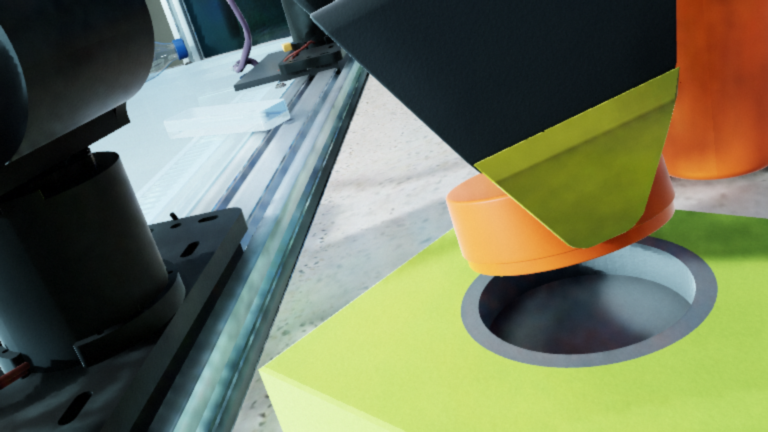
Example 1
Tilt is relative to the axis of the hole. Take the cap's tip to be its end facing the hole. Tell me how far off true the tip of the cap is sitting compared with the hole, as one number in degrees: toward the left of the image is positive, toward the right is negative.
-7°

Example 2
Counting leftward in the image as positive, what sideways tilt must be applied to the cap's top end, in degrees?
-7°

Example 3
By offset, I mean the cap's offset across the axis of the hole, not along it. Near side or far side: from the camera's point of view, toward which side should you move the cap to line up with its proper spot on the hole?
Near side

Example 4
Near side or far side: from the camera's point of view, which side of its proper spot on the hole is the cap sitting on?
Far side

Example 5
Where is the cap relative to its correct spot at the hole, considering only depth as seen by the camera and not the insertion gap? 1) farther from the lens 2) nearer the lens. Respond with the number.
1

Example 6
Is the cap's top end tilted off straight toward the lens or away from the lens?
Away from the lens, 11 degrees.

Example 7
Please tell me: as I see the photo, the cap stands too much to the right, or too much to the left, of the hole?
Too much to the left

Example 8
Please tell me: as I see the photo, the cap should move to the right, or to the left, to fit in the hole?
To the right
